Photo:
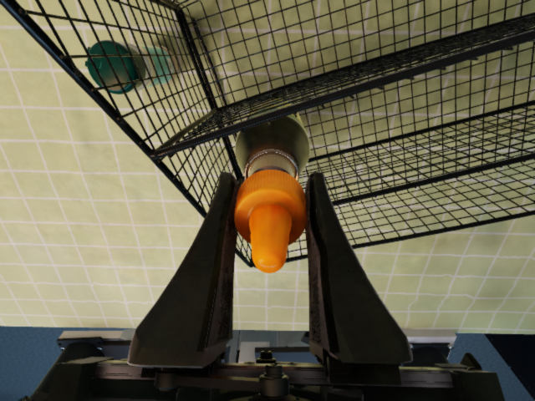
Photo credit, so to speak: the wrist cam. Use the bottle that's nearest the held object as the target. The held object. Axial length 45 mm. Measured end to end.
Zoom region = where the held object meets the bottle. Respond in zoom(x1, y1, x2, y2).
zoom(190, 100, 380, 290)
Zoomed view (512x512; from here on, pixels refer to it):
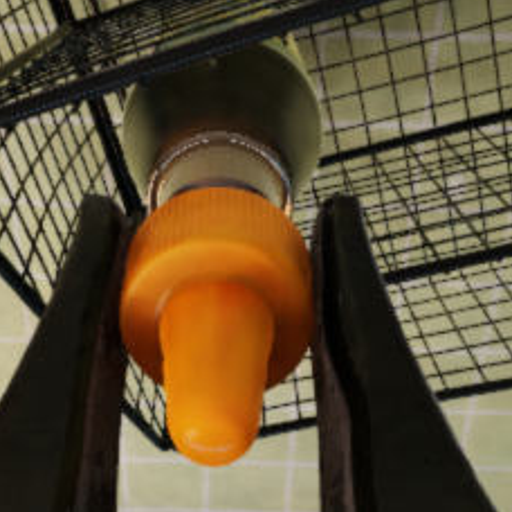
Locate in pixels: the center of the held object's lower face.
(218, 270)
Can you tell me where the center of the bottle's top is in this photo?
(219, 210)
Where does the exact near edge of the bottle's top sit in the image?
(221, 151)
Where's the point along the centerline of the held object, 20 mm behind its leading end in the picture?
(216, 334)
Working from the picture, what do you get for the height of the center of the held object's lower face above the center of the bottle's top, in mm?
31.3
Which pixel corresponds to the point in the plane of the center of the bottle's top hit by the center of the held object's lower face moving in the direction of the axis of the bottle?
(220, 201)
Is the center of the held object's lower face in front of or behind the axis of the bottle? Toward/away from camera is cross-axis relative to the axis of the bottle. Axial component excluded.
in front
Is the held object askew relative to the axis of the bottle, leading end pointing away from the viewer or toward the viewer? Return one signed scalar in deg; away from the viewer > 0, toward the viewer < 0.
-1
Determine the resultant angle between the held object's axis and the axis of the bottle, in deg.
1
